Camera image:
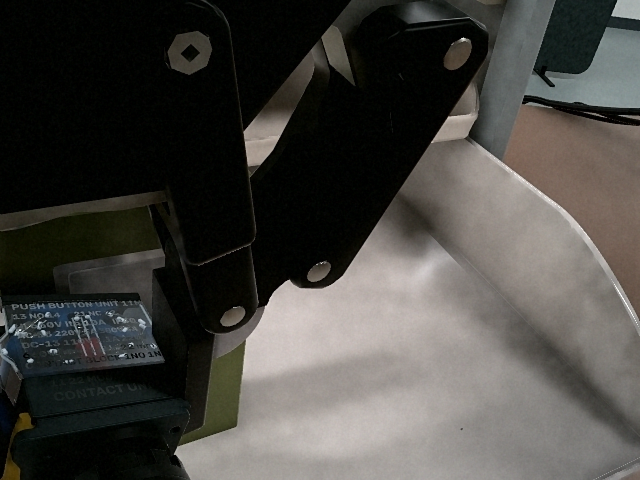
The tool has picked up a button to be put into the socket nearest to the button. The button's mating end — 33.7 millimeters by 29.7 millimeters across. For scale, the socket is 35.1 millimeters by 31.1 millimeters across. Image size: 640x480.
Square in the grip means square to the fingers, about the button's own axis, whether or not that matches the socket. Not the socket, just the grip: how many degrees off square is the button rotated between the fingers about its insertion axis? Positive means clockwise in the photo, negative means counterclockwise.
17°
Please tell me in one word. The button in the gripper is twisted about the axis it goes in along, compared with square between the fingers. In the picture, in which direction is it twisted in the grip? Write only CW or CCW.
CW
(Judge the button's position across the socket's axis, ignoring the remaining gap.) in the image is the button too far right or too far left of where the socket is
too far left
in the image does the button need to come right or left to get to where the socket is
right
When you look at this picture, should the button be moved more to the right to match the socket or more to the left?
right
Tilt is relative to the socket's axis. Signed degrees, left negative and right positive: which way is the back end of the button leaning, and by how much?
+5°
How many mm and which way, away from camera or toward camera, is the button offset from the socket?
1.8 mm toward the camera.
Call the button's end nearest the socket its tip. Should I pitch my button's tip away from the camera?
Yes.
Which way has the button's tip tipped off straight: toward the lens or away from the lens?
Toward the lens, by 2°.
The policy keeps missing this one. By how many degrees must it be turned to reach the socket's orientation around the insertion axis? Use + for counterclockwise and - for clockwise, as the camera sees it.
17°
